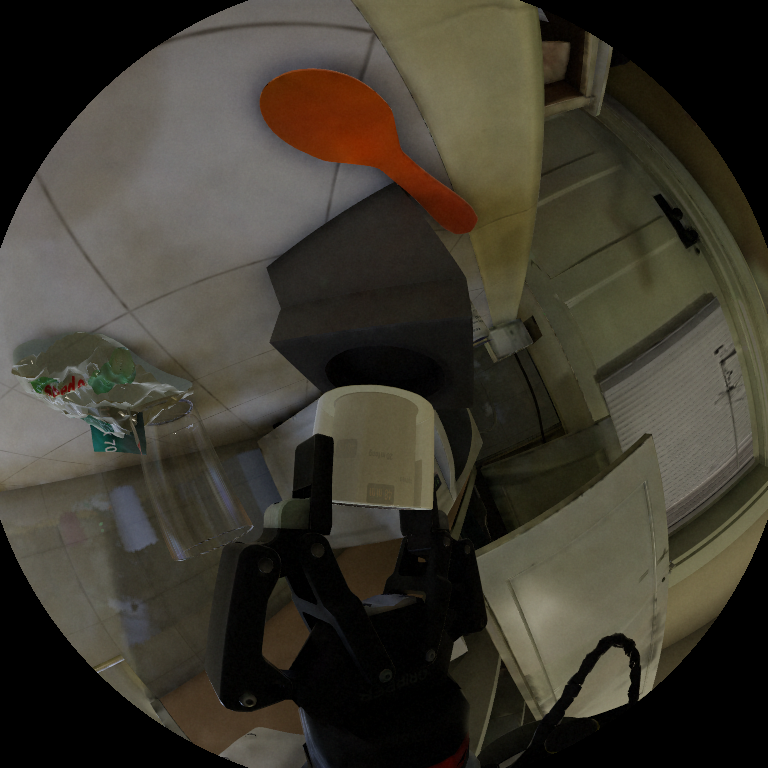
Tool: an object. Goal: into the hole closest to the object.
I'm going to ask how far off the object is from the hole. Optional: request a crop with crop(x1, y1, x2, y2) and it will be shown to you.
crop(290, 300, 520, 530)
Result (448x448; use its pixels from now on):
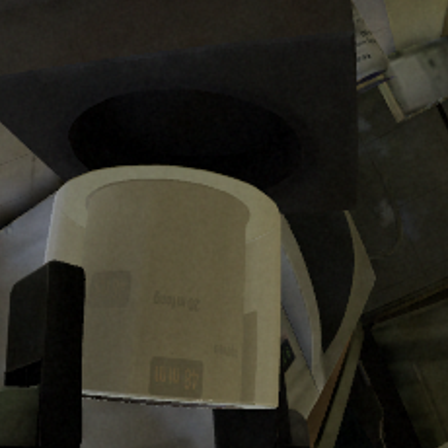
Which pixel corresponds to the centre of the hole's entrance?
(185, 154)
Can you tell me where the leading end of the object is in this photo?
(167, 214)
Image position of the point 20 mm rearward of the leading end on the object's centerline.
(161, 289)
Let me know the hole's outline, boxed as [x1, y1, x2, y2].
[69, 89, 302, 199]
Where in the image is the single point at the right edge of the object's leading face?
(279, 222)
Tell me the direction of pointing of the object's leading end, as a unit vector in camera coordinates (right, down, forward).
[0.06, -0.89, 0.45]
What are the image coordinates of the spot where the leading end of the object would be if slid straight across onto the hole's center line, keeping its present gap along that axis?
(181, 203)
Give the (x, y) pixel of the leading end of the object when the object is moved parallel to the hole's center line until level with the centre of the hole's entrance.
(171, 167)
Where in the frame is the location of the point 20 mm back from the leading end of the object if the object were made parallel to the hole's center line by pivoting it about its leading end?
(161, 289)
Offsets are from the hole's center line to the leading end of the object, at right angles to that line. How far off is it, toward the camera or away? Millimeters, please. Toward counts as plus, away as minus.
-8.2 mm
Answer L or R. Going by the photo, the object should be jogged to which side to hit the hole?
R
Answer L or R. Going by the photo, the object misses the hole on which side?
L
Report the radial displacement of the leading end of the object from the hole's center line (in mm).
8.9 mm
